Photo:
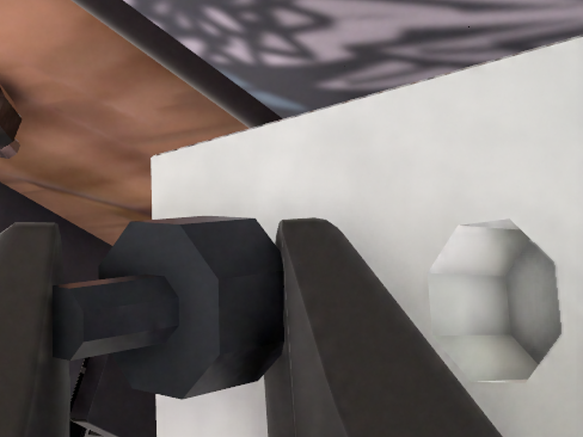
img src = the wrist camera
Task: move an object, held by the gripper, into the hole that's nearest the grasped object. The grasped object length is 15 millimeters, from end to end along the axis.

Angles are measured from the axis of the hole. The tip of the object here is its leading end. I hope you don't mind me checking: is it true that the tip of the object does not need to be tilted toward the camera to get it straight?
No

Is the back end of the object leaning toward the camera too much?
Yes

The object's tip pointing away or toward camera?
away

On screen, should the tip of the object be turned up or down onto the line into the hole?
down

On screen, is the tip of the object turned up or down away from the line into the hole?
up

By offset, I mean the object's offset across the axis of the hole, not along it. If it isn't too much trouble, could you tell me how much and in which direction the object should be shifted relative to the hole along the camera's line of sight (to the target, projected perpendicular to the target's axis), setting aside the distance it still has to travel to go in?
2.3 mm toward the camera
